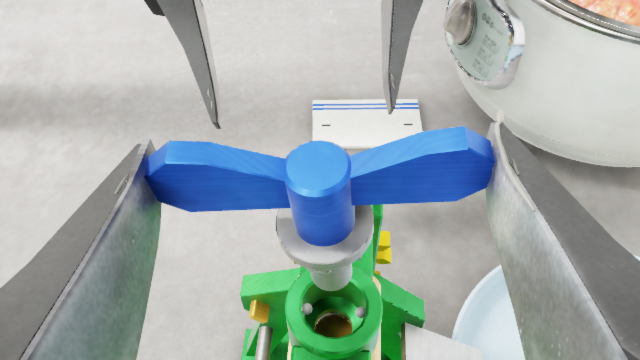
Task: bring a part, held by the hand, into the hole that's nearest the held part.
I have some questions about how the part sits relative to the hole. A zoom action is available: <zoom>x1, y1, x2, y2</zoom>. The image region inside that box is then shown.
<zoom>230, 160, 430, 360</zoom>
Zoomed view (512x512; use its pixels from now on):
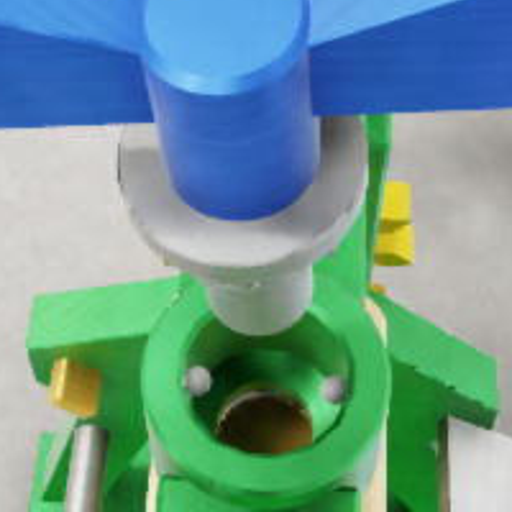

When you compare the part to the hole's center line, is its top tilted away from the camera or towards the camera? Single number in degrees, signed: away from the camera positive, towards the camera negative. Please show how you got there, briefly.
Lower end at (260, 291)
50 mm back along its center line: (224, 29)
If it were straight, that would be at (266, 15)
The difference has a component of 13.9 px towards the camera
At about 9.39 px/mm, that's 13.9 / 9.39 = 1.5 mm
Its top leans asin(1.5 / 50) = 2° that way, so its lower end points away from the camera
Final answer: -2

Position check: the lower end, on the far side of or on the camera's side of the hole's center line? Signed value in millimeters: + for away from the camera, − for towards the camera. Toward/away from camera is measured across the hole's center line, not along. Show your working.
Lower end at (260, 291), hole at (265, 371)
Gap along the axis ≈ 14.3 mm
Pushed straight in, it lands at (259, 346)
Its miss has a component of 25.2 px away from the camera
Scale that way ≈ 7.75 px/mm
Offset = 25.2 / 7.75 = 3.3 mm
Final answer: 3.3

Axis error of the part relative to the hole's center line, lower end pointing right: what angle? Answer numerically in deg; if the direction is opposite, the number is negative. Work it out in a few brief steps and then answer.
Lower end at (260, 291)
50 mm back along its center line: (224, 29)
If it were straight, that would be at (266, 15)
The difference has a component of 41.0 px left
At about 11.93 px/mm, that's 41.0 / 11.93 = 3.4 mm
Its top leans asin(3.4 / 50) = 4° that way, so its lower end points right
Final answer: 4

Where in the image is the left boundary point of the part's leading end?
(207, 291)

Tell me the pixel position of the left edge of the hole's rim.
(180, 369)

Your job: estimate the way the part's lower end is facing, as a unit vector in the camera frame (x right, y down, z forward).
[0.08, 0.58, 0.81]

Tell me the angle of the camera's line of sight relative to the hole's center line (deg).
24

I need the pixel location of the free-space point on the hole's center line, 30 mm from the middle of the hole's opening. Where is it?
(269, 249)
